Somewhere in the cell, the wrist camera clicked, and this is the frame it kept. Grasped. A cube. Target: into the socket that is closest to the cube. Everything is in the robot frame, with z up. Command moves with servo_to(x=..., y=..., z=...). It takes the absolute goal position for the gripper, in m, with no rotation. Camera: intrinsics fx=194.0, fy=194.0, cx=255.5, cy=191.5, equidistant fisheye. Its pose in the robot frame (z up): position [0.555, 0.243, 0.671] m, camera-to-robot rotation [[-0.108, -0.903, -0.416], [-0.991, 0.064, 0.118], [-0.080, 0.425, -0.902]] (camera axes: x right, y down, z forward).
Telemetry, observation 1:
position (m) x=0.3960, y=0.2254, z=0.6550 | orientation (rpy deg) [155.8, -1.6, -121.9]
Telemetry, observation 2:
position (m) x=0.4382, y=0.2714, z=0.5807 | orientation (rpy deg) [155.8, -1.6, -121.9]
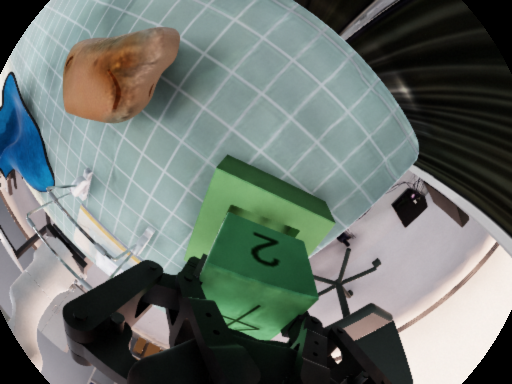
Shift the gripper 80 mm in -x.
servo_to(x=0.3582, y=0.2714, z=0.5807)
